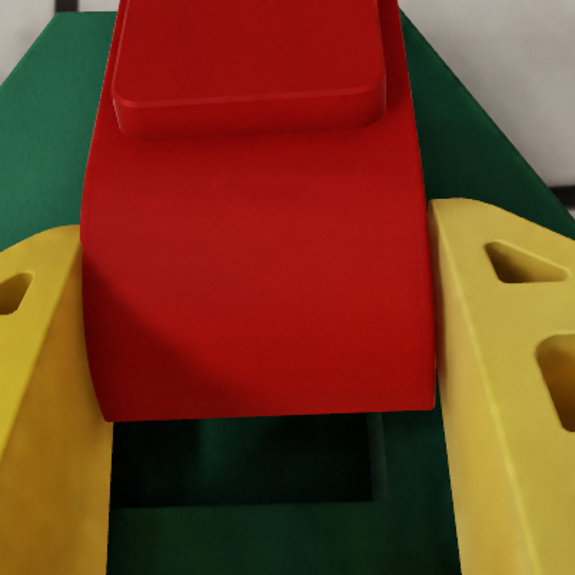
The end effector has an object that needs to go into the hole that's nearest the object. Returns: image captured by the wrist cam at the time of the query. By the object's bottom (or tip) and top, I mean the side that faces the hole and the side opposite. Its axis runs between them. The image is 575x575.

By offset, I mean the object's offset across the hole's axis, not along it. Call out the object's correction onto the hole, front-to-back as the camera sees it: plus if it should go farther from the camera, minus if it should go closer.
-3.3 mm
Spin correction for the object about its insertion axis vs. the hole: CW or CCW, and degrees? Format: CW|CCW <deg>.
CCW 2
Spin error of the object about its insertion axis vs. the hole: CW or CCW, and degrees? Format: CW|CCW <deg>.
CW 2
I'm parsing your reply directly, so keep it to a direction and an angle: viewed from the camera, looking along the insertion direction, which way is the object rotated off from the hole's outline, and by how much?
clockwise 2°
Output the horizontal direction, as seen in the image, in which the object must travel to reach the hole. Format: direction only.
left
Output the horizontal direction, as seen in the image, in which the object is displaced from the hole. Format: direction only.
right
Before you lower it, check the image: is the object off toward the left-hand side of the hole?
No
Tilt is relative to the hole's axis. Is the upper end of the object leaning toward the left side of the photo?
Yes
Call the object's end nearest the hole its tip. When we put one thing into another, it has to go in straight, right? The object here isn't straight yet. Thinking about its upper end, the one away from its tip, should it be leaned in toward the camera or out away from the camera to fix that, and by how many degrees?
In toward the camera, 20 degrees.
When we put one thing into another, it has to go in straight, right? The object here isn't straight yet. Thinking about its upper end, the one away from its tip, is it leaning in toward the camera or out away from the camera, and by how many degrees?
Out away from the camera, 20 degrees.
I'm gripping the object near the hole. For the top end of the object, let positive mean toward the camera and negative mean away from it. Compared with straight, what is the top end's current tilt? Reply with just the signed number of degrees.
-20
